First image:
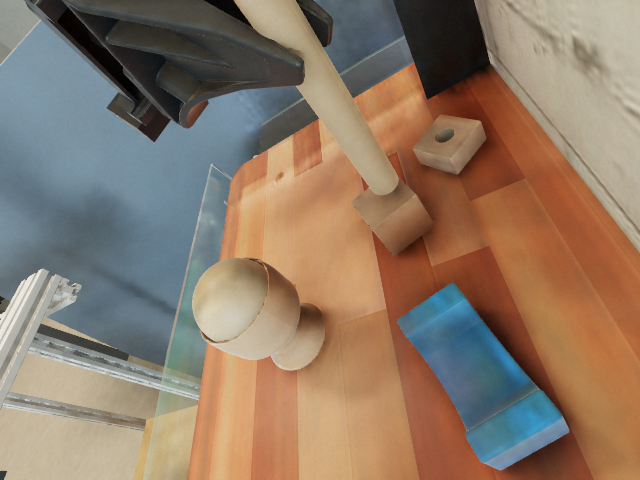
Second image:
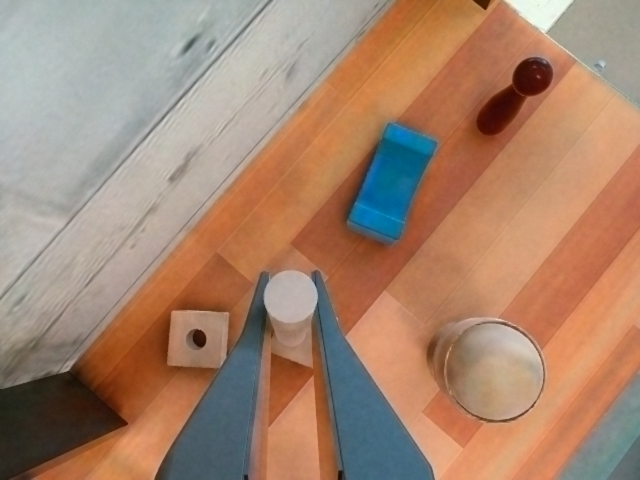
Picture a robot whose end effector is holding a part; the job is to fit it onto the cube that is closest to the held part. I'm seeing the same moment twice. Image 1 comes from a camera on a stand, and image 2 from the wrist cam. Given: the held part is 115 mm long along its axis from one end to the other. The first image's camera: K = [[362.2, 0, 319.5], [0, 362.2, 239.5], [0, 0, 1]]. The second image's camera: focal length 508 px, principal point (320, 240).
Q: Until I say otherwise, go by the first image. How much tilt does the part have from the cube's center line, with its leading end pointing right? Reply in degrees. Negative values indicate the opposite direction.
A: -1
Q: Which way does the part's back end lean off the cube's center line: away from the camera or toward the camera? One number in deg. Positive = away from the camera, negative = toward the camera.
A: -10
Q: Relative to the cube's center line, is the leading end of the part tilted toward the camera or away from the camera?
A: away
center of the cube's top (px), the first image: (381, 198)
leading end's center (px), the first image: (384, 182)
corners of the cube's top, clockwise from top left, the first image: (350, 201), (390, 169), (417, 194), (371, 230)
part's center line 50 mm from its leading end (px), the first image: (346, 120)
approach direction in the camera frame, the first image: [0.54, 0.51, 0.67]
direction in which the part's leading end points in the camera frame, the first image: [0.47, 0.40, 0.79]
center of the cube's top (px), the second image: (302, 335)
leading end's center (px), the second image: (291, 331)
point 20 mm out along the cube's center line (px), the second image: (300, 338)
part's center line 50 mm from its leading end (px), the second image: (289, 318)
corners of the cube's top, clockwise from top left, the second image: (285, 299), (338, 319), (319, 371), (266, 351)
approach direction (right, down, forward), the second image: [0.01, 0.12, 0.99]
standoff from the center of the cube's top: 7.9 mm
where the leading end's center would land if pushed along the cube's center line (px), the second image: (292, 330)
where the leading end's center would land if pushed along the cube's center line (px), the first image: (390, 191)
